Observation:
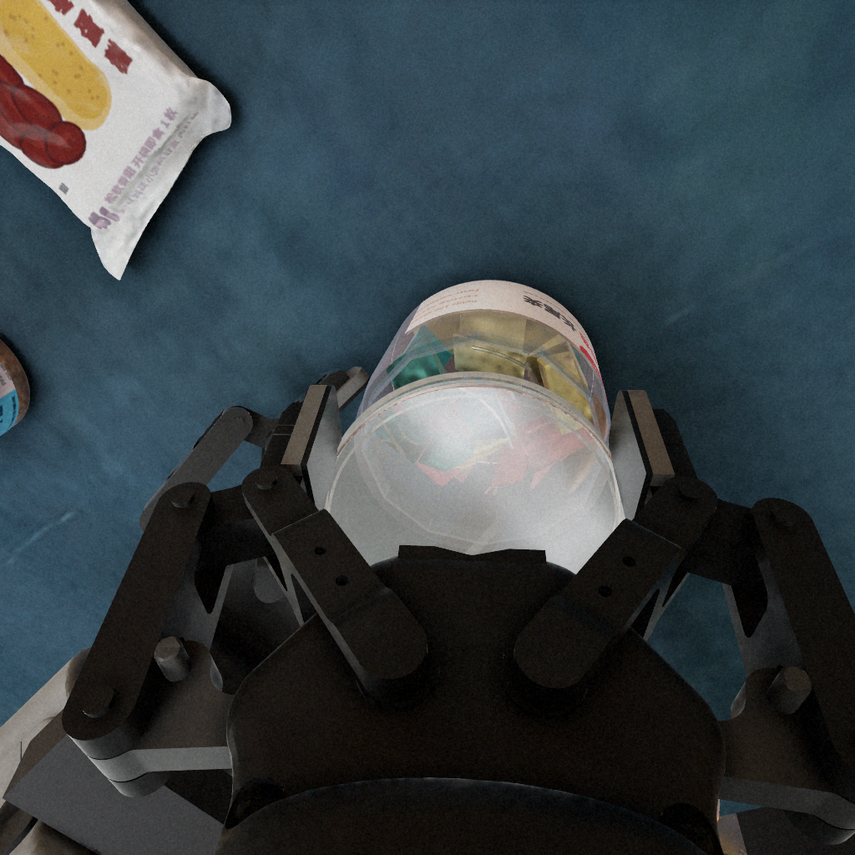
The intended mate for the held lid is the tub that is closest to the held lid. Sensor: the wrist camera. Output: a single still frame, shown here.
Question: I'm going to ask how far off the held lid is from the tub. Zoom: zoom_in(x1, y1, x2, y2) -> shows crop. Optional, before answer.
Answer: zoom_in(240, 300, 690, 750)
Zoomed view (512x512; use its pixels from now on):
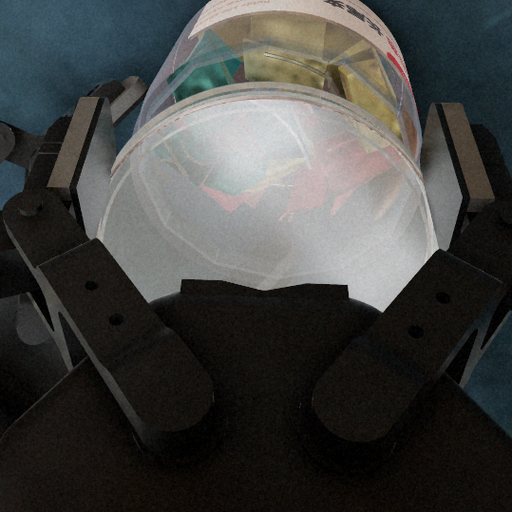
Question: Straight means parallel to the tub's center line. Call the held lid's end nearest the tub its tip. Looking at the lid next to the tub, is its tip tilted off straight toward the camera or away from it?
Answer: Its tip is tilted off away from the camera.
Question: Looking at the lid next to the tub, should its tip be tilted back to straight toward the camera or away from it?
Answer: Its tip should be tilted back toward the camera.
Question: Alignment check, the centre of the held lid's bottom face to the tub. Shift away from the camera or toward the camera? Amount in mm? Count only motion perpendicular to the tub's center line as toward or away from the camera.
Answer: Toward, 4 mm
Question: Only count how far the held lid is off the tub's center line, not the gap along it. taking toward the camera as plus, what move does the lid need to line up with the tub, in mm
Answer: +4 mm
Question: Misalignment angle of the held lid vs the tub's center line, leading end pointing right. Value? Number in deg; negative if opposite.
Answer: -5.2
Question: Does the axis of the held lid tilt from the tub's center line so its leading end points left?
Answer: Yes
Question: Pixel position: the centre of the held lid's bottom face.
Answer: (262, 242)
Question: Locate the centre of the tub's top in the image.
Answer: (272, 173)
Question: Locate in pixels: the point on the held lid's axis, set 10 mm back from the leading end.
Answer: (262, 260)
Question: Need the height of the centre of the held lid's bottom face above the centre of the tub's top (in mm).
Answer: 31 mm
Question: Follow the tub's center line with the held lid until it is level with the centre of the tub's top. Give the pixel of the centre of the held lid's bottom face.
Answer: (270, 182)
